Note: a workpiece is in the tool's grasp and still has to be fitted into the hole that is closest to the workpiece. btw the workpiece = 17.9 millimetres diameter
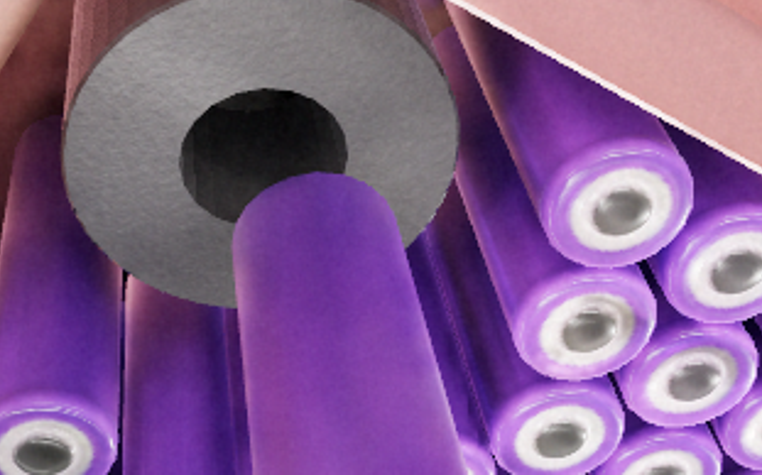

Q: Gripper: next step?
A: Move the workpiece 4.3 mm to the left and 2.0 mm away from the viewer. Then push it straight in.
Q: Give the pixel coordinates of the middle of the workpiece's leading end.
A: (314, 235)
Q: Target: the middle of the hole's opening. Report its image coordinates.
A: (264, 160)
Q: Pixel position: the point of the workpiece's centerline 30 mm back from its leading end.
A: (353, 444)
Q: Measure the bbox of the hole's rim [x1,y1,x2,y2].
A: [178, 88, 348, 227]
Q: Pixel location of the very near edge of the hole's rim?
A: (251, 89)
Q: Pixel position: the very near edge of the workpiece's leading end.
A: (303, 168)
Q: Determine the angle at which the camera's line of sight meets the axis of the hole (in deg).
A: 36 degrees
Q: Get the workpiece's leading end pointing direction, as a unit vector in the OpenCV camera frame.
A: [-0.12, -0.51, 0.85]
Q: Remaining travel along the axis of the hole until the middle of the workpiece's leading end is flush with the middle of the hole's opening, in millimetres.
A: 18.2 mm
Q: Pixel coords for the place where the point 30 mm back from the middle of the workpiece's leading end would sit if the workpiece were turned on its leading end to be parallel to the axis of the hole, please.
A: (353, 448)
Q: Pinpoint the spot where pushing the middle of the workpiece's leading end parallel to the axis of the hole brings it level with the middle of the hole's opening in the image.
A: (296, 141)
